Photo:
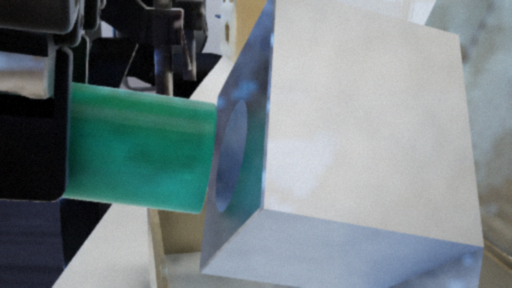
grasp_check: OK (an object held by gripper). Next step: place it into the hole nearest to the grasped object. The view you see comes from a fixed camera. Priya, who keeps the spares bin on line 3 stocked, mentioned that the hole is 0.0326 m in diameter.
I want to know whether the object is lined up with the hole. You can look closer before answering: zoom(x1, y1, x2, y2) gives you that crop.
zoom(30, 18, 300, 288)
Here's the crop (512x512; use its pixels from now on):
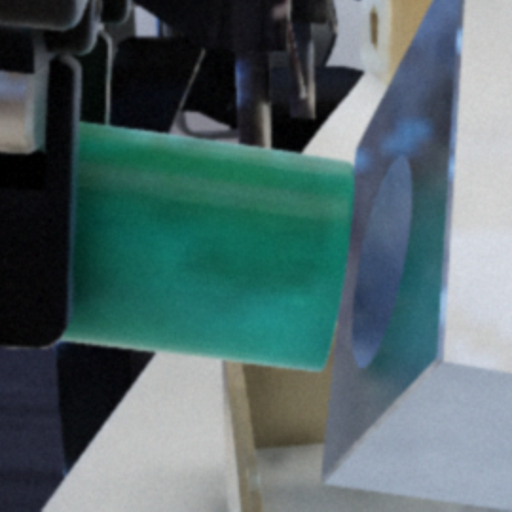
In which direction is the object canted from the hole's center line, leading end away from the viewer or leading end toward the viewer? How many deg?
Toward, 5°
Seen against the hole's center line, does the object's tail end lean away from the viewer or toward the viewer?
Away
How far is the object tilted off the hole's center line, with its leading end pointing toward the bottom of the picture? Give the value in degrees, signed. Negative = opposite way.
-3
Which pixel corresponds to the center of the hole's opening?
[380, 261]
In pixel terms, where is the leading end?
[337, 266]
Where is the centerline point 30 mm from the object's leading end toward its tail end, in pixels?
[134, 238]
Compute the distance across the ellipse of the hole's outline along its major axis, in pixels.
215 px
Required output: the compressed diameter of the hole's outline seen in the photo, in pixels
44 px
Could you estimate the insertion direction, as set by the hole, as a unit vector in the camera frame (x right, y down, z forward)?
[0.95, 0.19, 0.25]
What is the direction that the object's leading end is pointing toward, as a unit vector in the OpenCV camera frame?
[0.98, 0.14, 0.16]
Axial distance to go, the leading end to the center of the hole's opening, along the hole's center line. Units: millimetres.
7 mm
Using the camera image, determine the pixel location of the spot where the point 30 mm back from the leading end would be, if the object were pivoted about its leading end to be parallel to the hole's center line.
[135, 227]
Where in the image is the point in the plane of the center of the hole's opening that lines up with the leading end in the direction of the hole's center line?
[378, 274]
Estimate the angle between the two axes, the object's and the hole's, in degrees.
6°
